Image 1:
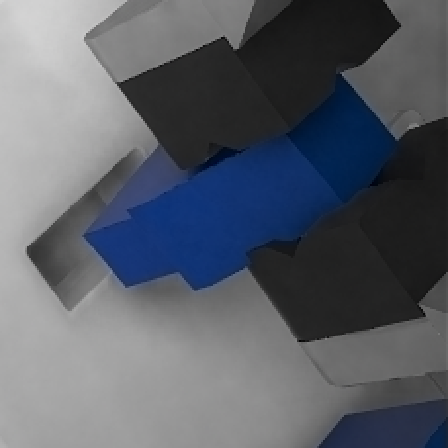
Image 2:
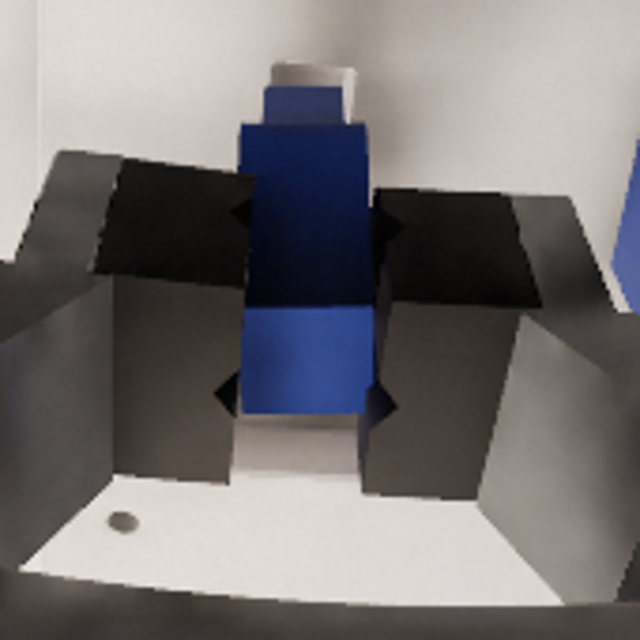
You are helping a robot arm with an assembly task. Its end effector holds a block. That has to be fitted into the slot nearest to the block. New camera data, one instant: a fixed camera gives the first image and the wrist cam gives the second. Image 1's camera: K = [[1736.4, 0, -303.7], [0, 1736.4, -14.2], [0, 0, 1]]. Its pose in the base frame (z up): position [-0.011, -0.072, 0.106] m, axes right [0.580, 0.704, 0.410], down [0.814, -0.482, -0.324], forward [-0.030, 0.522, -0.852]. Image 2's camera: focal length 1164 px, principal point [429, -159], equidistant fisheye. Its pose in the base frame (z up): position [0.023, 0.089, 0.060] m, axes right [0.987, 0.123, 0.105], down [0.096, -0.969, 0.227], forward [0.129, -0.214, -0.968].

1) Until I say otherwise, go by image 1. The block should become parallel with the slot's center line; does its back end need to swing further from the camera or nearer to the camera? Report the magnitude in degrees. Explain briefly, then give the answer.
If it were straight, the block would be seen about 41° from end-on
It's seen about 41° from end-on
Its back end leans 41 - 41 = 0°
So: 0°
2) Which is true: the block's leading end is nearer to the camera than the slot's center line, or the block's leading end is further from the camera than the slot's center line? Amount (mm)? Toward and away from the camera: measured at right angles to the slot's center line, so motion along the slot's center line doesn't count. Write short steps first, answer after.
Image 1: leading end at [152, 203], slot at [105, 226]
Image 2: leading end at [304, 178], slot at [304, 160]
Let g be the gap along the axis, d the offset away from image 1's camera, and s the offset downward in image 1
s ≈ -0.7 mm
In image 1 it looks 5.1 mm out along the axis: 0.64 g + 0.77 d = 5.1
In image 2 it looks 1.6 mm out along the axis: 0.48 g - 0.8 d + 0.37 s = 1.6
Solving: g = 6.3 mm, d = 1.4 mm
So: further, 1.4 mm
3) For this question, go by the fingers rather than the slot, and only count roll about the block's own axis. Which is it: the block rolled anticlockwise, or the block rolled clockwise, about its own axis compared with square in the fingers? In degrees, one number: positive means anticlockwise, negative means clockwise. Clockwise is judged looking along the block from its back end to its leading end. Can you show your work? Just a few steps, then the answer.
Across its leading end, its midline runs from [130, 177] to [174, 228]
Square in the fingers, that would run from [132, 175] to [172, 230]
So it's rolled about 6° anticlockwise
So: 6
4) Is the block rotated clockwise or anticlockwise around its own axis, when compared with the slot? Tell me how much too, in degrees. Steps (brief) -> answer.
Across its leading end, its midline runs from [130, 177] to [174, 228]
Matched to the slot, that would run from [132, 175] to [172, 230]
So it's rolled about 5° anticlockwise
So: anticlockwise, 5°
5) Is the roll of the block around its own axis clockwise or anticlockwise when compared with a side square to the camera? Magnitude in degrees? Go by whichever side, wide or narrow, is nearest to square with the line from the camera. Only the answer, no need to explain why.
anticlockwise, 24°
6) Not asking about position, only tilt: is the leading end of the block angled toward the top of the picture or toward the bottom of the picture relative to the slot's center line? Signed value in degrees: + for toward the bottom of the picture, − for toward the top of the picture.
0
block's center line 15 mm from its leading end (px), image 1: [255, 166]
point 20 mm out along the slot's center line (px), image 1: [238, 181]
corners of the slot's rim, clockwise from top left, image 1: [25, 249], [138, 144], [181, 204], [70, 313]
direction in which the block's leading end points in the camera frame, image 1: [-0.41, 0.33, 0.85]
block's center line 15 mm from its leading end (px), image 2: [305, 274]
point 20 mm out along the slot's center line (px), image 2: [307, 282]
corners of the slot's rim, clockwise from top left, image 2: [271, 61], [355, 68], [335, 250], [257, 244]
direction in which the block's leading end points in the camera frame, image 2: [-0.10, -0.23, 0.97]
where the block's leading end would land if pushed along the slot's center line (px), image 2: [304, 145]
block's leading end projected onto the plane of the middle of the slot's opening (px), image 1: [113, 216]
